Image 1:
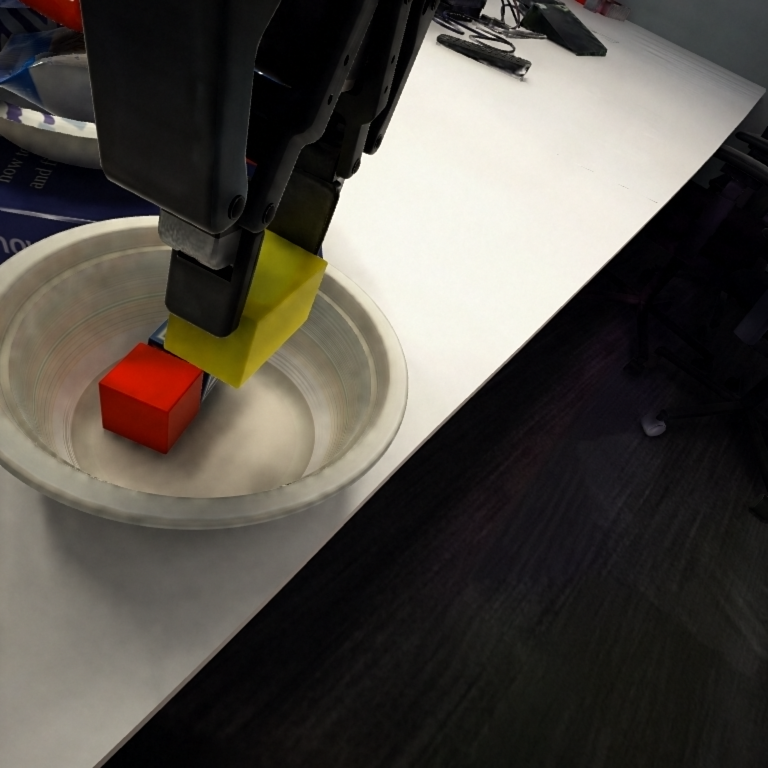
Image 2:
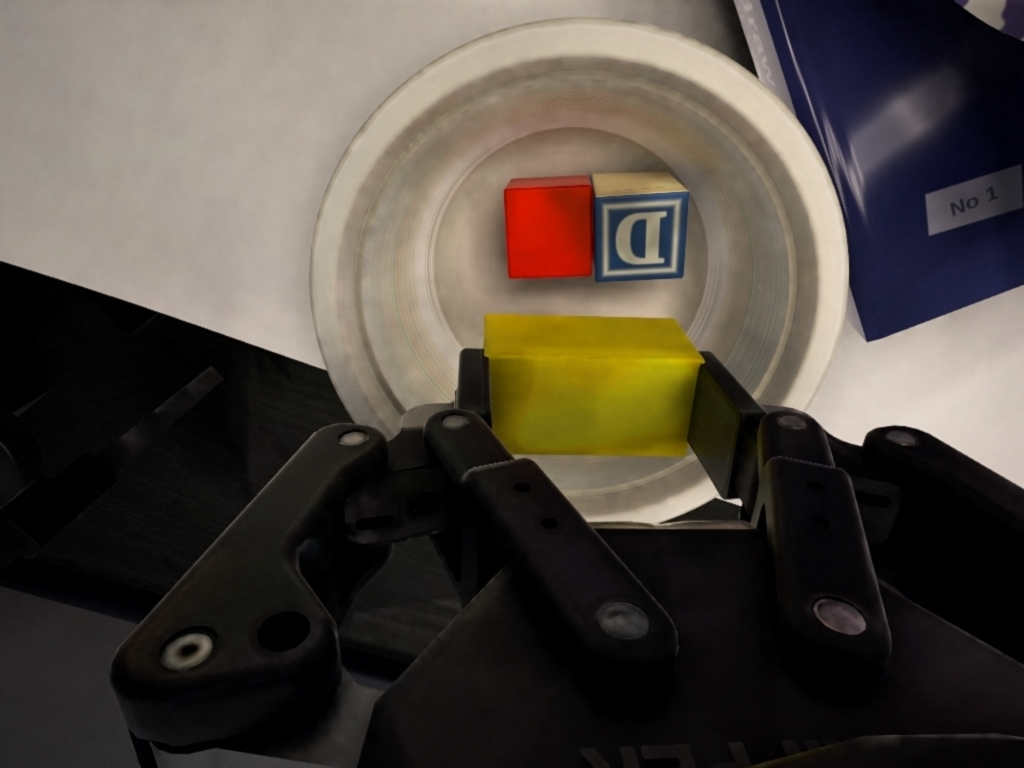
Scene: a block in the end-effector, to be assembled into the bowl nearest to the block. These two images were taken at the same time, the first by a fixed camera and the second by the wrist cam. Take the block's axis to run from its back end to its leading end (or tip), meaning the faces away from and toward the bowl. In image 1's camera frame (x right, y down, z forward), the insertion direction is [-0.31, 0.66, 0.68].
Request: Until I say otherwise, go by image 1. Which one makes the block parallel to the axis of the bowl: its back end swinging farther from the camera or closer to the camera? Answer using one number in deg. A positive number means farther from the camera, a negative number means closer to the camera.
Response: -4
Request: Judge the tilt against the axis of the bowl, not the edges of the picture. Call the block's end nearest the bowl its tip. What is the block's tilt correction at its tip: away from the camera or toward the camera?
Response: The tip needs 4° away from the camera.
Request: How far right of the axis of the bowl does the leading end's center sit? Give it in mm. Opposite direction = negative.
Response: 10.6
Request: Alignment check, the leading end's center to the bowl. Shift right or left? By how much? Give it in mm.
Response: left, 10.6 mm
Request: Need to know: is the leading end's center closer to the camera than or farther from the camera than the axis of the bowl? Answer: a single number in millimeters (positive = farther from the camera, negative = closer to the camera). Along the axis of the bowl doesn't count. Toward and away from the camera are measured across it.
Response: -2.2
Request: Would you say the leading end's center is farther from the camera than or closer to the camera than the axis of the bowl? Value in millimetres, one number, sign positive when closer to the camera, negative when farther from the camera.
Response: 2.2
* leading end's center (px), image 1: (242, 332)
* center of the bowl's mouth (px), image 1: (212, 334)
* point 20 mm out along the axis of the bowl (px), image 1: (217, 293)
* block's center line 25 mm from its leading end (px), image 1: (258, 277)
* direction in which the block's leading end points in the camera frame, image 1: [-0.38, 0.70, 0.60]
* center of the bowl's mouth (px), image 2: (568, 320)
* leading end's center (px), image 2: (576, 360)
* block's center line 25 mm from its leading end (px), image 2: (588, 401)
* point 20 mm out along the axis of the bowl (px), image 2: (569, 344)
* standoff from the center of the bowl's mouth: 5.4 mm
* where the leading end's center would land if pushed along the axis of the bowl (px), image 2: (575, 354)
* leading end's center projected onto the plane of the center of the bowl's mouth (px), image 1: (240, 343)
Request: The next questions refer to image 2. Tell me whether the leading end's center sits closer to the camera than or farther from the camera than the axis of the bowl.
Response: farther
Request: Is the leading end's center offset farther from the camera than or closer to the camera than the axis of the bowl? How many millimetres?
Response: farther, 10.7 mm
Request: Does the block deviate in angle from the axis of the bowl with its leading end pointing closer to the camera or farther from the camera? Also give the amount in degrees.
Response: closer, 3 deg
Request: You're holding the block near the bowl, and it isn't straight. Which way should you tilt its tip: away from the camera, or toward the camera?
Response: away
